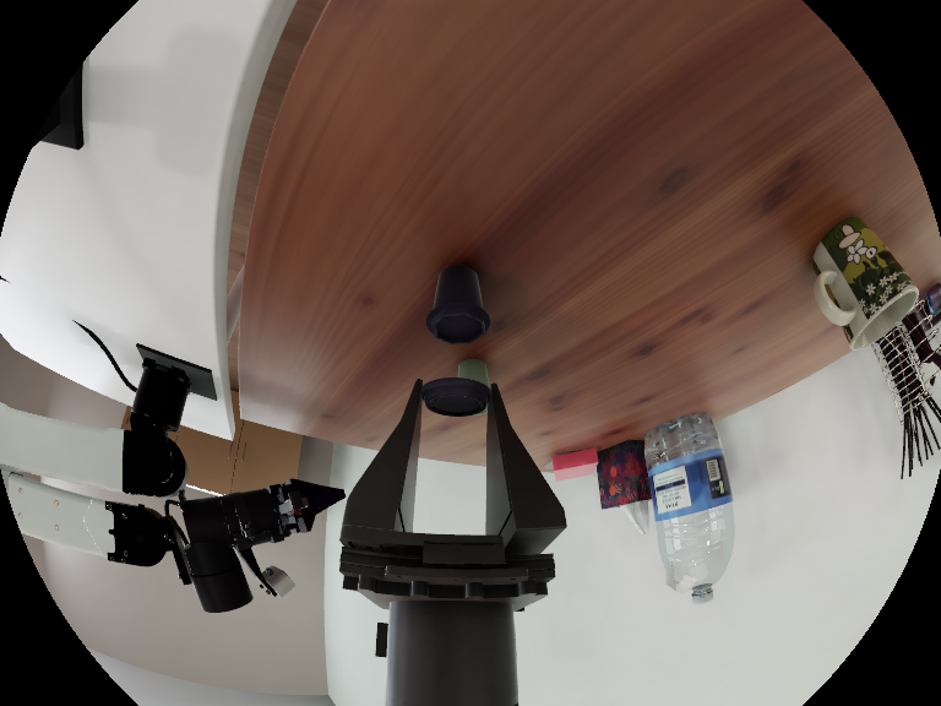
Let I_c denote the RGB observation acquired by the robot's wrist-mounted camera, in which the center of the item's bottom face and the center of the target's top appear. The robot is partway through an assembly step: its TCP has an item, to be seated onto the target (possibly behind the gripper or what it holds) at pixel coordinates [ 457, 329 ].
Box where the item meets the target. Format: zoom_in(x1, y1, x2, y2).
zoom_in(370, 280, 520, 430)
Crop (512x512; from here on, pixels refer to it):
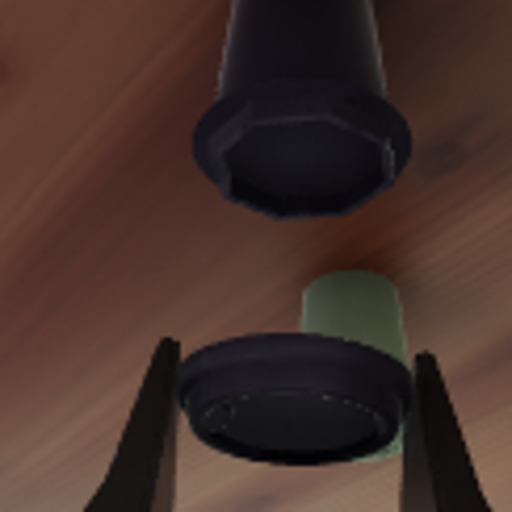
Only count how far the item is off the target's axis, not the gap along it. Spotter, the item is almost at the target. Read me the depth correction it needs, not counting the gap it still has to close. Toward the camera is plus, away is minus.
+7 mm
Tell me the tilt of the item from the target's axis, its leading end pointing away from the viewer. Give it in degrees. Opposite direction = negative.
0
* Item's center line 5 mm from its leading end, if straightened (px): (295, 417)
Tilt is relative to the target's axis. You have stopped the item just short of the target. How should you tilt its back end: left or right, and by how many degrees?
Right, 2°
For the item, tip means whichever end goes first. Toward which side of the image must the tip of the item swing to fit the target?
Left
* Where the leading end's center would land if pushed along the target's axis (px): (294, 195)
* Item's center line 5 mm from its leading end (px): (293, 417)
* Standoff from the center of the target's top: 35 mm
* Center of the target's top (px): (301, 170)
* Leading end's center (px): (295, 386)
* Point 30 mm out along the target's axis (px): (301, 338)
